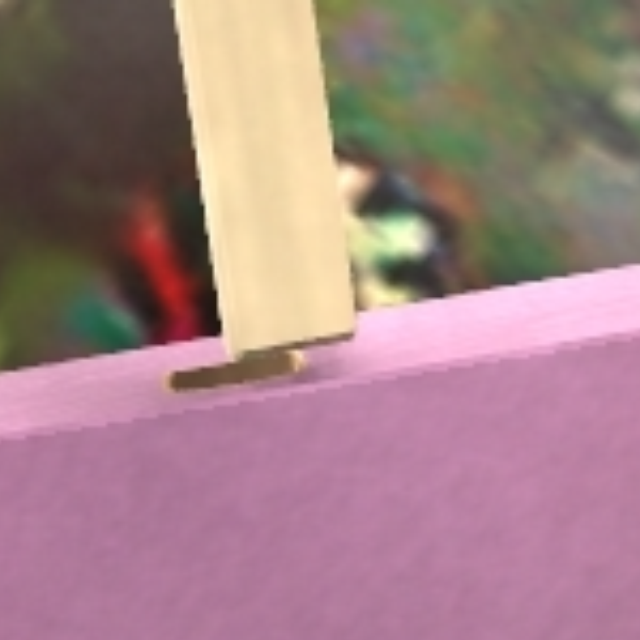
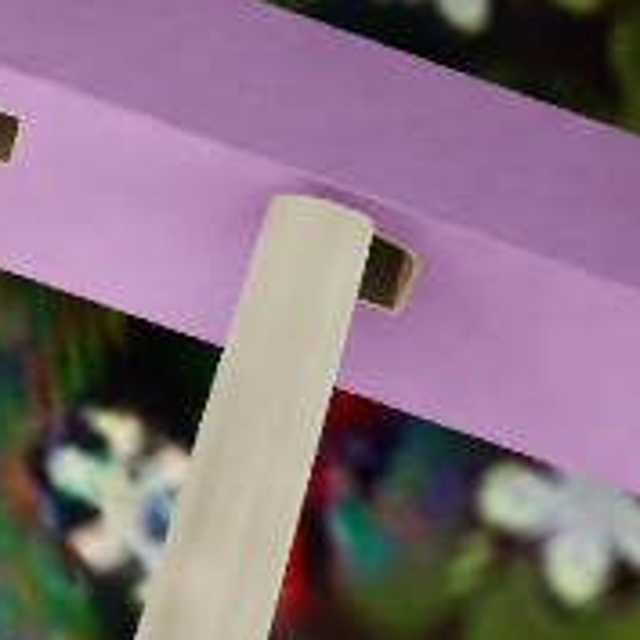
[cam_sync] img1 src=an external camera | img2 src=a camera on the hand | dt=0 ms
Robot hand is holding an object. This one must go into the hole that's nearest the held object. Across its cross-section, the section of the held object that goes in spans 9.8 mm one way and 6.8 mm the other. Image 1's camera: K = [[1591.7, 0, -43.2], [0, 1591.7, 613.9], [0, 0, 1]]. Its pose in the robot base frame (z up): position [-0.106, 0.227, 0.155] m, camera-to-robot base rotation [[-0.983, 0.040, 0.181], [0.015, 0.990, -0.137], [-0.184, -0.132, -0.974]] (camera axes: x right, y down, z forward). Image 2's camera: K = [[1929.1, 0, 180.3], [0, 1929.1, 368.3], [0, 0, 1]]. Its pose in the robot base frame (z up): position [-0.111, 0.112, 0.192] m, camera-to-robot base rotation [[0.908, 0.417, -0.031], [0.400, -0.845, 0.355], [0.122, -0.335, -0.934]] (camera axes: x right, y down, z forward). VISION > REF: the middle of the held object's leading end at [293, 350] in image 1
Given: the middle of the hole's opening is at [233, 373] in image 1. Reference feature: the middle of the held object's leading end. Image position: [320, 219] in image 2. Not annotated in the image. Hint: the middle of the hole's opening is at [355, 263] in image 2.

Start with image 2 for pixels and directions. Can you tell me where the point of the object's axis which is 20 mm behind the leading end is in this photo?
[275, 384]
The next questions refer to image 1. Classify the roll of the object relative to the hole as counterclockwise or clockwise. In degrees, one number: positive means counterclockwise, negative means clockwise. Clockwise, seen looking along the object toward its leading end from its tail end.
6.0
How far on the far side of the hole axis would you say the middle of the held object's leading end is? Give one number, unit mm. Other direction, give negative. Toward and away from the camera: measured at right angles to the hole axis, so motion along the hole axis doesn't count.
-4.5
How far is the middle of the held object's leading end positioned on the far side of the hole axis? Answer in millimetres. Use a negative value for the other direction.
-4.5
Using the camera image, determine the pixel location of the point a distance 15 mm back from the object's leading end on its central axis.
[263, 153]
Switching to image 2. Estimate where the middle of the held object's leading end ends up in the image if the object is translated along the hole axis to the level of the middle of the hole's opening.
[324, 207]
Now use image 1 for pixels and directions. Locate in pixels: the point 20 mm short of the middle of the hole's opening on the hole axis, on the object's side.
[198, 120]
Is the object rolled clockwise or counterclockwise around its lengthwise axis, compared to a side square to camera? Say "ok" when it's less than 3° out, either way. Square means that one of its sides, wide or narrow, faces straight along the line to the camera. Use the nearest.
Counterclockwise
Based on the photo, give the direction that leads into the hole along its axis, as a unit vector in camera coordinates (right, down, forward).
[0.19, 0.92, 0.35]
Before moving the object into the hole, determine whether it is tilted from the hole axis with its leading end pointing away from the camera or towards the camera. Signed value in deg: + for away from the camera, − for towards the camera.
-12.0
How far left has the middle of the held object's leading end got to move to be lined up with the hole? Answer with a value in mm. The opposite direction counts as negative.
4.8
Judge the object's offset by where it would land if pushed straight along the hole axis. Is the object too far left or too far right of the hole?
right
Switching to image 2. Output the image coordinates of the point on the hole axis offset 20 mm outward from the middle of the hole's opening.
[324, 393]
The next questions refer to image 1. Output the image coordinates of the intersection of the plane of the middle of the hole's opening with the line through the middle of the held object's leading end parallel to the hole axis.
[296, 377]
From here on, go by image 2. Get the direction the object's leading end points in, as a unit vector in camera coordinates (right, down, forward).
[0.24, -0.75, 0.62]
